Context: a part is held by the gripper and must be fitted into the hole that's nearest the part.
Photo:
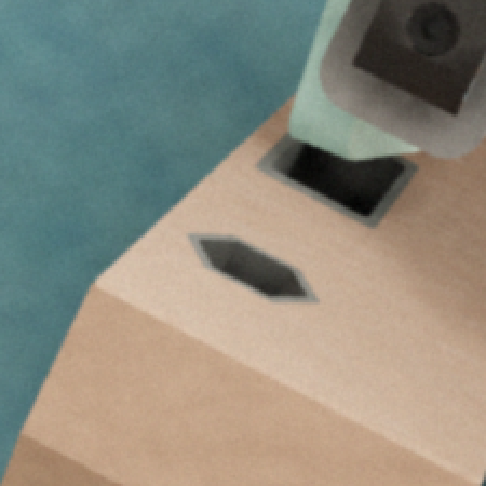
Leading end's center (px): (356, 143)
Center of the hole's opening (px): (340, 166)
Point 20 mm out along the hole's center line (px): (407, 32)
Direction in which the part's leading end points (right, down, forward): [-0.30, 0.95, 0.14]
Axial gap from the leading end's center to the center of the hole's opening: 4 mm
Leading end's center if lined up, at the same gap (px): (353, 141)
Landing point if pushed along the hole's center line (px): (344, 168)

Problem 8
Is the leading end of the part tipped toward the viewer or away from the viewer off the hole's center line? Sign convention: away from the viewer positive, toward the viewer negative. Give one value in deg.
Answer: -4

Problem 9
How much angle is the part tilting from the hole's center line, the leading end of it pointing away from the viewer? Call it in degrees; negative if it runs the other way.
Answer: -4

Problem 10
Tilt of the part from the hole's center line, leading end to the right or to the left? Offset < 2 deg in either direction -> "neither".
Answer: Right

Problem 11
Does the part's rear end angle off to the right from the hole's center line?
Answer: No

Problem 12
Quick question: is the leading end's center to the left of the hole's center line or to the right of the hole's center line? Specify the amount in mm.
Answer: 1 mm right

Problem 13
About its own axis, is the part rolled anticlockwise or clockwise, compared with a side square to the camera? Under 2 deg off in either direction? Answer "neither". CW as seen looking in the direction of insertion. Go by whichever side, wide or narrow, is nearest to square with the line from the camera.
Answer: Clockwise

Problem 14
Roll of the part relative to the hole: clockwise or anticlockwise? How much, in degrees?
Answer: 16 deg clockwise

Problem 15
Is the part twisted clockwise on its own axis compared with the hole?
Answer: Yes

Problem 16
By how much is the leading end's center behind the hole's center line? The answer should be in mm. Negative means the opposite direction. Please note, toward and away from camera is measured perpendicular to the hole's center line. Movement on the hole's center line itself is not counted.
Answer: 0
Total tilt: 10 deg
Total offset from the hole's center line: 1 mm
